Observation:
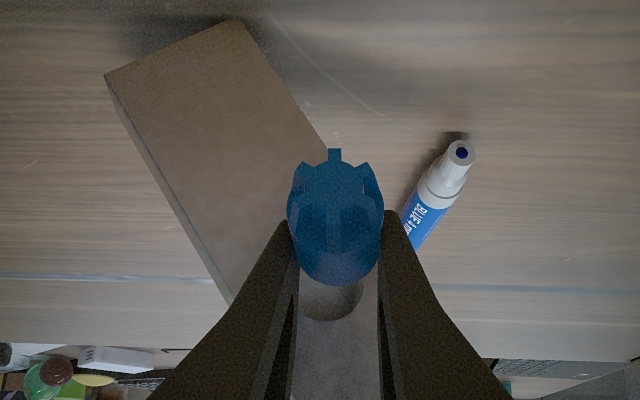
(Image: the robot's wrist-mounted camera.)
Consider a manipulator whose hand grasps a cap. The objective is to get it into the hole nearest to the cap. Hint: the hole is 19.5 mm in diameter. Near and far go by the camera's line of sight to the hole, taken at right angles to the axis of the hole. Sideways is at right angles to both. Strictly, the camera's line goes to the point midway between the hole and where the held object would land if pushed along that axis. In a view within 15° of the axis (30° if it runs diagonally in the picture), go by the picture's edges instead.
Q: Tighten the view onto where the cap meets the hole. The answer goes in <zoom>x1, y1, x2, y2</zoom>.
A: <zoom>230, 160, 420, 350</zoom>
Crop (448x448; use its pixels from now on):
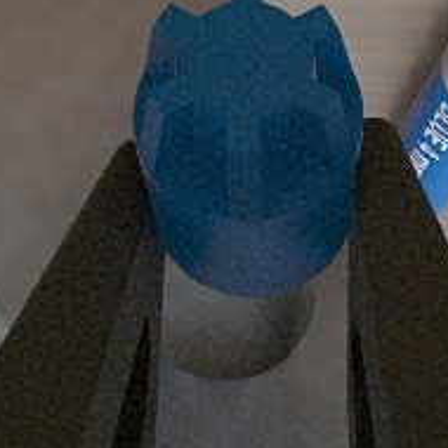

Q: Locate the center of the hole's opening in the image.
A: (223,287)

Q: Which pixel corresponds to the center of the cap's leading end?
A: (253,204)

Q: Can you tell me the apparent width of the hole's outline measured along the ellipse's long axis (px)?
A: 187

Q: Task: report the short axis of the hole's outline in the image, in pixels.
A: 179

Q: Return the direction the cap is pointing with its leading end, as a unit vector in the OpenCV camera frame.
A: [0.05, 0.43, 0.90]

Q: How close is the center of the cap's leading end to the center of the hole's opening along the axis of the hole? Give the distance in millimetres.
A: 27.6 mm

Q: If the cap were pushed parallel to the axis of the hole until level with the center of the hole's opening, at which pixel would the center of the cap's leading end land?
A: (221,285)

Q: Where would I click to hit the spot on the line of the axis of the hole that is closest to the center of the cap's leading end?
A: (256,206)
